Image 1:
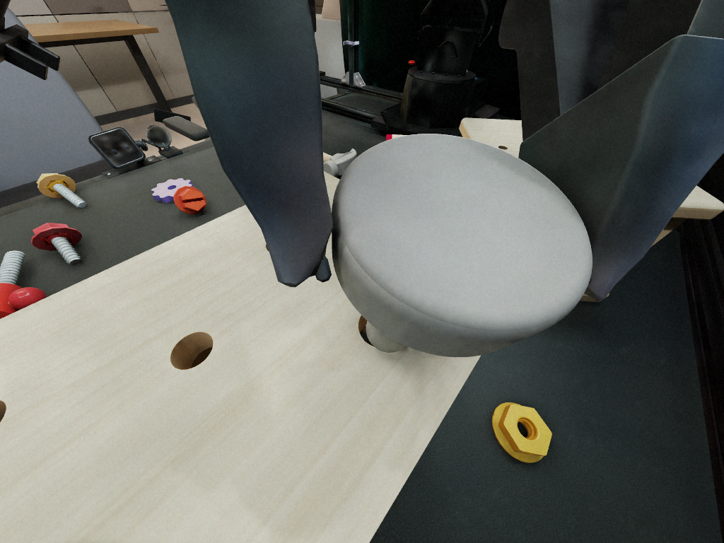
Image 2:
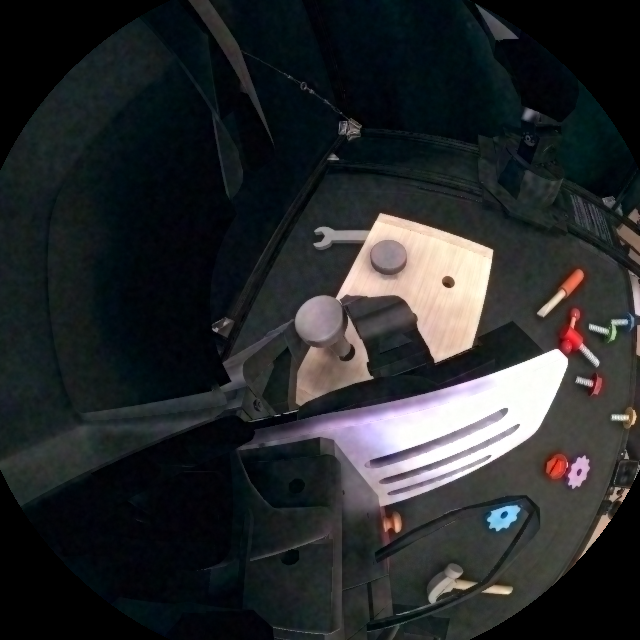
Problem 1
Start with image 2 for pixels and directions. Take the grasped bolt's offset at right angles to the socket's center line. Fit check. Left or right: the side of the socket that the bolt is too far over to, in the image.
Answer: Left
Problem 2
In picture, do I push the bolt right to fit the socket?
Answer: Yes
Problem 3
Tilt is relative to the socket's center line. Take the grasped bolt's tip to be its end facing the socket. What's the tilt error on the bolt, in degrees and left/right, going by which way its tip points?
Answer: 6° right
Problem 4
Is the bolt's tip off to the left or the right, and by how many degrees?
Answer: The right, 6°
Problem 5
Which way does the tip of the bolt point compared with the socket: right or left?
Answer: Right
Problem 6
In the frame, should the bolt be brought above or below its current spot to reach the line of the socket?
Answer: Below
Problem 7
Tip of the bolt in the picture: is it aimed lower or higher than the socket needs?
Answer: lower
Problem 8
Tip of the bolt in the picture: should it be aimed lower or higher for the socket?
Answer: higher
